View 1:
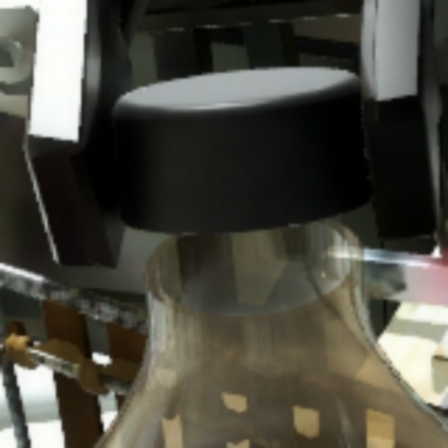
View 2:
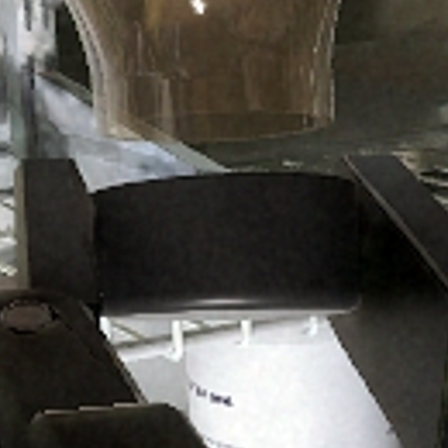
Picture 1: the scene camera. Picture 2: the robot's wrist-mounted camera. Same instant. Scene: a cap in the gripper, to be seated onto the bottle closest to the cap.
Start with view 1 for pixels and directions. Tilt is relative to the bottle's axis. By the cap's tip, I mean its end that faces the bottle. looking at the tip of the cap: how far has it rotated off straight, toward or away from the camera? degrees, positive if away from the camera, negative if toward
-18°
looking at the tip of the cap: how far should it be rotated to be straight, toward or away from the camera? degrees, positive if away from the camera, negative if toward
+18°
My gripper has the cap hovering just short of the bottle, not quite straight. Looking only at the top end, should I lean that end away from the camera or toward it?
Toward the camera.
